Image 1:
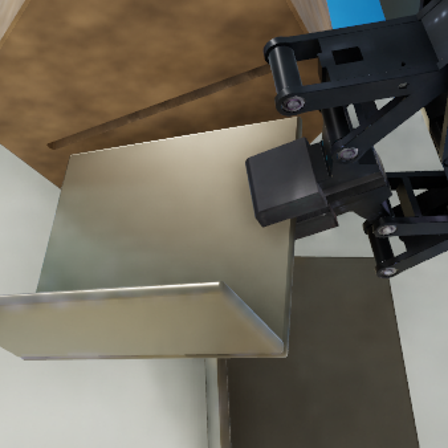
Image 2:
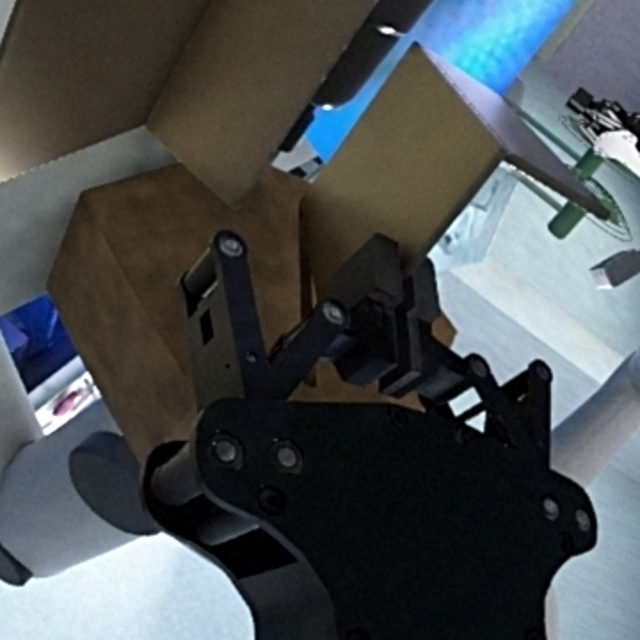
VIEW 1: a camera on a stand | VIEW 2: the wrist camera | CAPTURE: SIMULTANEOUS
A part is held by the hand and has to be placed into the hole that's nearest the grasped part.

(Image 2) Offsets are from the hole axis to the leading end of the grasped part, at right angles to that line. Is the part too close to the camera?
Yes.
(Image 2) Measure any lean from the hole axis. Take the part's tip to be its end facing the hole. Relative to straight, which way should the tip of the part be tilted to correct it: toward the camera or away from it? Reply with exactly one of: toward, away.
away
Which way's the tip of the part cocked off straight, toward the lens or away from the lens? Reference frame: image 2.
Toward
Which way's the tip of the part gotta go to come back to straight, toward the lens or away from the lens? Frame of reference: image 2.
Away
